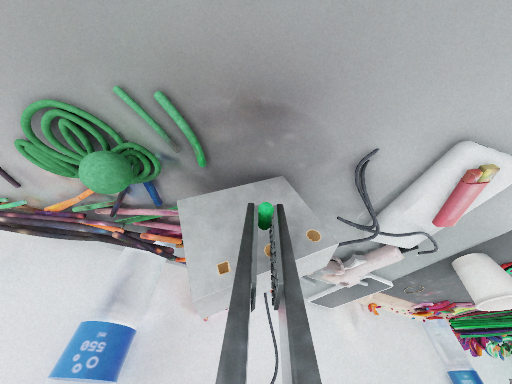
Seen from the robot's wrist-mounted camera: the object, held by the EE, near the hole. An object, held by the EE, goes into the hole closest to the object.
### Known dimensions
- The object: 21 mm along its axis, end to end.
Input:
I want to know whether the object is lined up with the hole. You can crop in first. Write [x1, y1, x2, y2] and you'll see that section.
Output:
[210, 180, 310, 280]
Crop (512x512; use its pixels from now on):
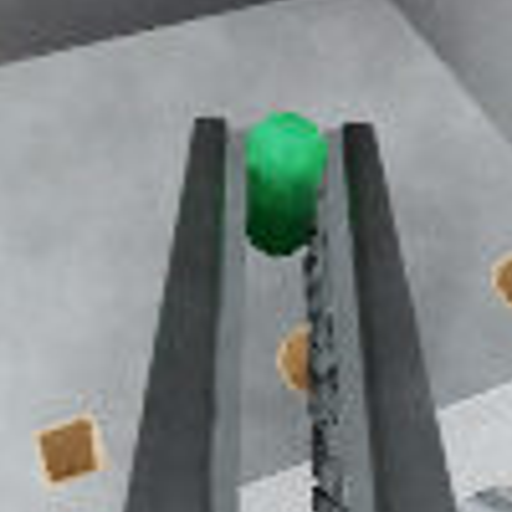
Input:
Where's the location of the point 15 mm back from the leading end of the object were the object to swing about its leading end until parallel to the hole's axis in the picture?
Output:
(284, 156)
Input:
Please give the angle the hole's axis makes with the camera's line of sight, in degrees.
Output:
32
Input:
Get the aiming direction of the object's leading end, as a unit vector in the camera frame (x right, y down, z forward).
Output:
[-0.03, 0.68, 0.73]
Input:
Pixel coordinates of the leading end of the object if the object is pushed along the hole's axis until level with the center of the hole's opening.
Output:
(265, 355)
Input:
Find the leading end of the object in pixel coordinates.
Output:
(277, 235)
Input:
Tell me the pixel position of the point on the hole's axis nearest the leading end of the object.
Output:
(337, 241)
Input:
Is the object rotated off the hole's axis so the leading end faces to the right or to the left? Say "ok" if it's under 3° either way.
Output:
ok
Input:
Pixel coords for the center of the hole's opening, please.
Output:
(318, 360)
